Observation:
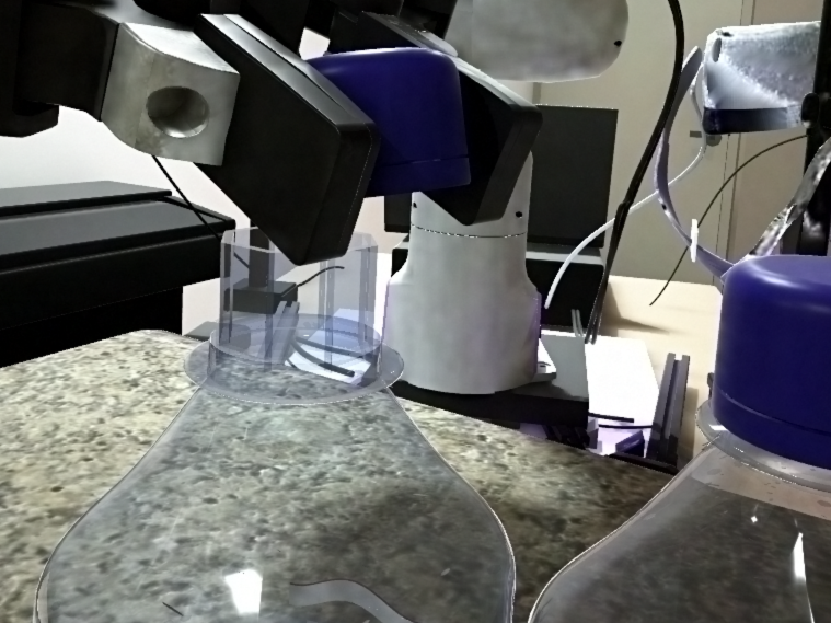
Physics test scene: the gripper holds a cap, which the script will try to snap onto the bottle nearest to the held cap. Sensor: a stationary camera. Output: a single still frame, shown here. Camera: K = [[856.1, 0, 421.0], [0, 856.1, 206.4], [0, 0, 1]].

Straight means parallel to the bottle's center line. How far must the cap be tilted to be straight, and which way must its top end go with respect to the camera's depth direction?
6 degrees, top end toward the camera

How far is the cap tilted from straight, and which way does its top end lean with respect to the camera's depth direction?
6 degrees, top end away from the camera

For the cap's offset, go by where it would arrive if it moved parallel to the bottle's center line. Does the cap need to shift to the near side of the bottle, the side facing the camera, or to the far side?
near

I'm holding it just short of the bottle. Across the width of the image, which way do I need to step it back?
To the left.

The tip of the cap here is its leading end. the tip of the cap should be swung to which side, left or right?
left
